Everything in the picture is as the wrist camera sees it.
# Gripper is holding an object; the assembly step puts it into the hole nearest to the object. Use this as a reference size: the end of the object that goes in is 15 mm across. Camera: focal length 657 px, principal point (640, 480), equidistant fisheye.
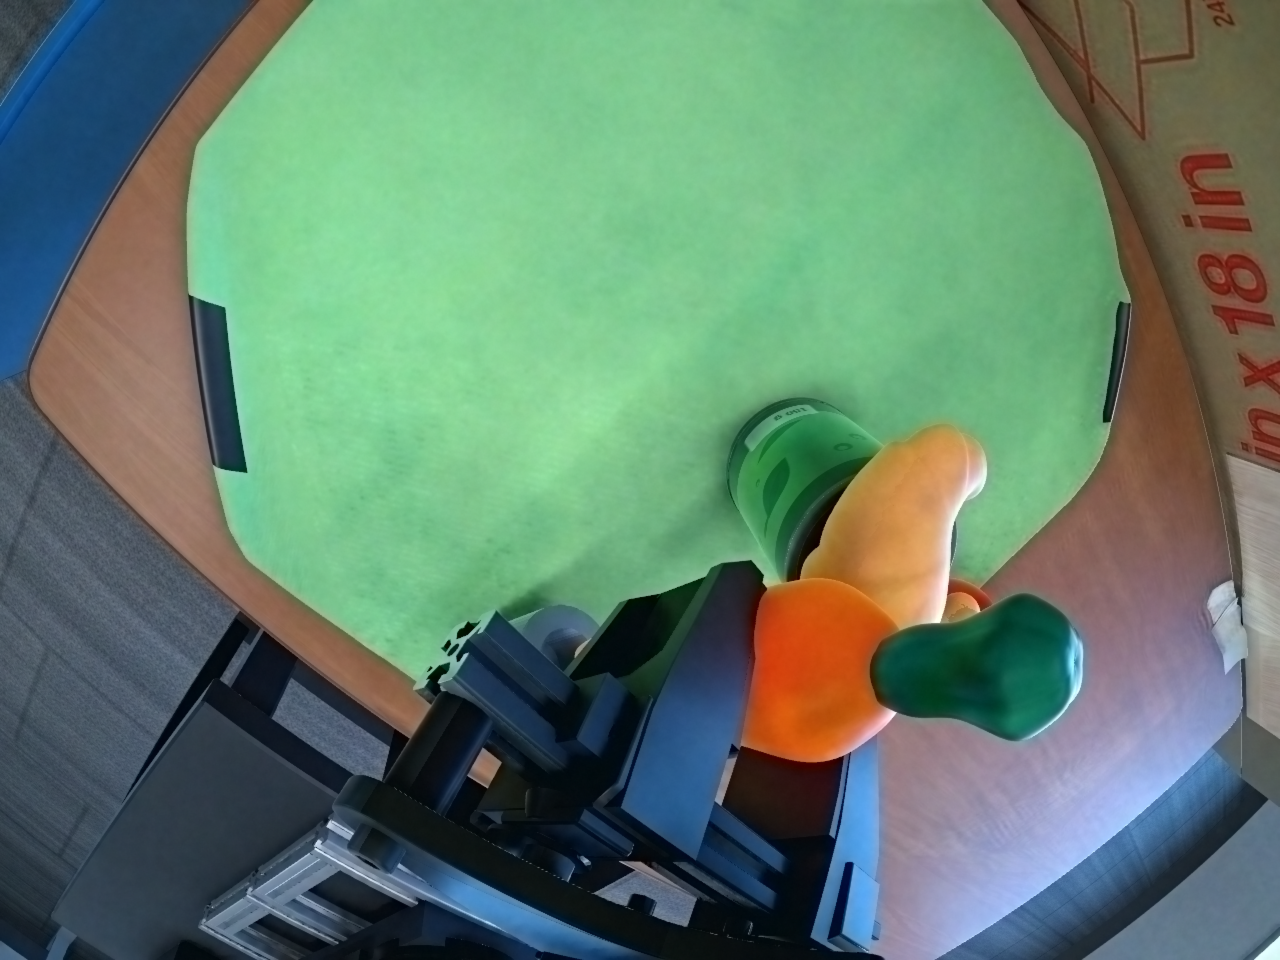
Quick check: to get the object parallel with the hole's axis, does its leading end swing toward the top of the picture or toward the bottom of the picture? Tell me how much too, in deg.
down, 8 degrees
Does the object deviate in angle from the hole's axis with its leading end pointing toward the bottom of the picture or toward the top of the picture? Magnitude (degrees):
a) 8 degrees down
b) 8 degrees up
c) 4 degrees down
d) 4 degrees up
b
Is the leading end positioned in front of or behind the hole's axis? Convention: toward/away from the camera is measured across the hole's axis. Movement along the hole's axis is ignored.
in front
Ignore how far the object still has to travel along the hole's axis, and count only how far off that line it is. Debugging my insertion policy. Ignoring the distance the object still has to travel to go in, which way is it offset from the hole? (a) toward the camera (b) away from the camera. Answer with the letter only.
a
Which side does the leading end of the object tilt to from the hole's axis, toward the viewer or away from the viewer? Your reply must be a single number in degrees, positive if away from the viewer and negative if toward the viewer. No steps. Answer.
10
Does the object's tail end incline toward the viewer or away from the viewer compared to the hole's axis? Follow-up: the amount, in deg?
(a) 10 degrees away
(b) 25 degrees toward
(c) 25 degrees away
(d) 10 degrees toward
d
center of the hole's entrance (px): (568, 659)
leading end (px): (583, 656)
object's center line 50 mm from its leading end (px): (703, 660)
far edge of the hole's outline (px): (593, 653)
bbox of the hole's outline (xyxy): [540, 627, 595, 692]
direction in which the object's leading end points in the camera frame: [-0.54, 0.21, 0.82]
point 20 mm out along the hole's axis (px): (613, 647)
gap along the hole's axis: 11.4 mm
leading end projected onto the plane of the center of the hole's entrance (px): (558, 662)
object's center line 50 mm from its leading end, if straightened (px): (727, 616)
